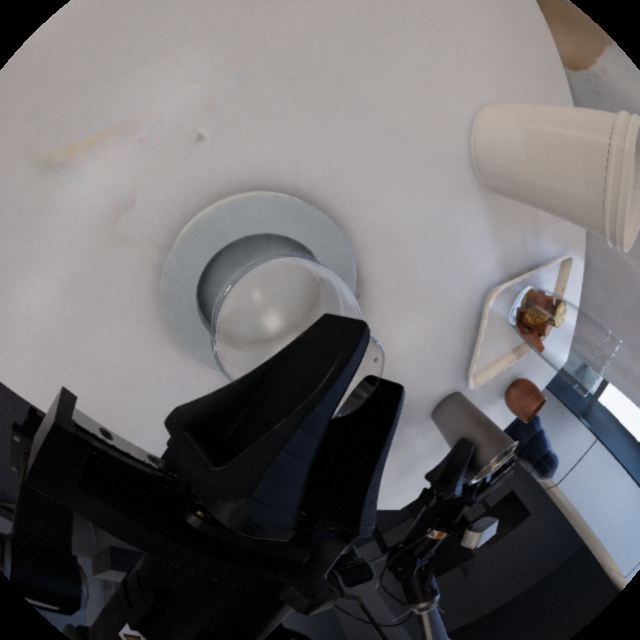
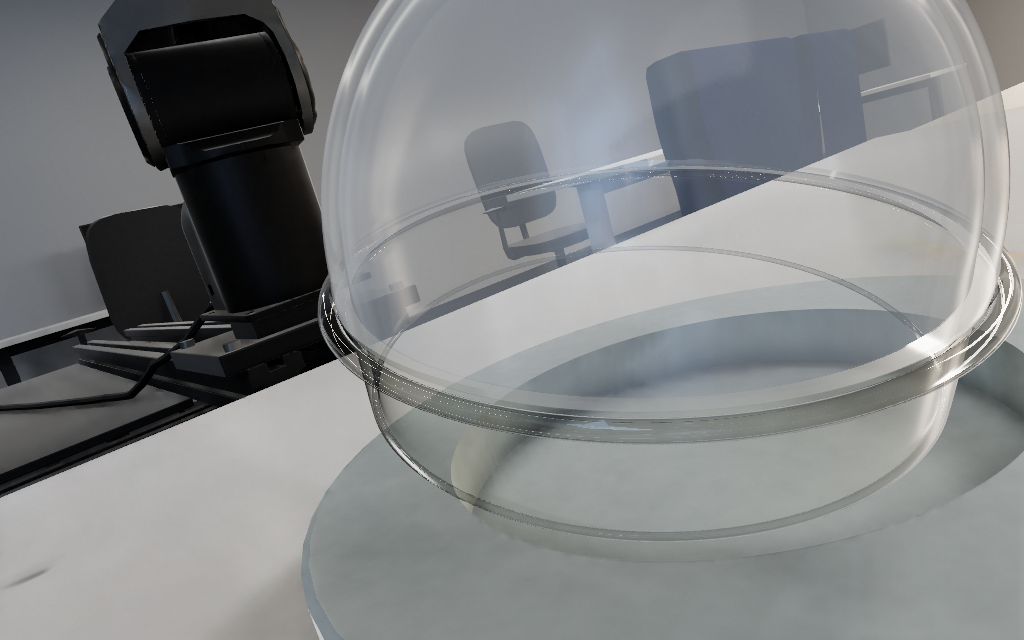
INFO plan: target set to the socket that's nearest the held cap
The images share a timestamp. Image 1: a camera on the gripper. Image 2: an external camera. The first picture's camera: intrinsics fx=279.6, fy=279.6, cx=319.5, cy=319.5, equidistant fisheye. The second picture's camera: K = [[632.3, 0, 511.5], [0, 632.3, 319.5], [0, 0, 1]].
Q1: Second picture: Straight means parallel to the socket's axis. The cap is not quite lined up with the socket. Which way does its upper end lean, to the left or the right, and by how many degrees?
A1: To the right, 11°
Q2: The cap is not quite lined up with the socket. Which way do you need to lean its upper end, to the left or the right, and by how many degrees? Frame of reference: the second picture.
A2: To the left, 11°
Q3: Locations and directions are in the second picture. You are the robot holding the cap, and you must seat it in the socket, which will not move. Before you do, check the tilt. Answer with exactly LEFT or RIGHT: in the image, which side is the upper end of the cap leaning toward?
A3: RIGHT
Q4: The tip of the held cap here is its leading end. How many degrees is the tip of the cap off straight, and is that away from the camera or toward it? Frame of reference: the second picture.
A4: 13°, away from the camera
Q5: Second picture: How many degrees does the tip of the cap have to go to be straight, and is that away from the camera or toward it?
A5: 13°, toward the camera
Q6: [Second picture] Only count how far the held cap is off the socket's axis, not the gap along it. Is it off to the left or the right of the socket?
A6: left
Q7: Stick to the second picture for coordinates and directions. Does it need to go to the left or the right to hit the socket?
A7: right
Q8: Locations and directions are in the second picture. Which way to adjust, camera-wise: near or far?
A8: Far.
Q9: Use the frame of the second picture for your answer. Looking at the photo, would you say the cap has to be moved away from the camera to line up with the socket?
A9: Yes
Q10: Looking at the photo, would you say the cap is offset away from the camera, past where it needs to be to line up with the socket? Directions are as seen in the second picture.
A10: No
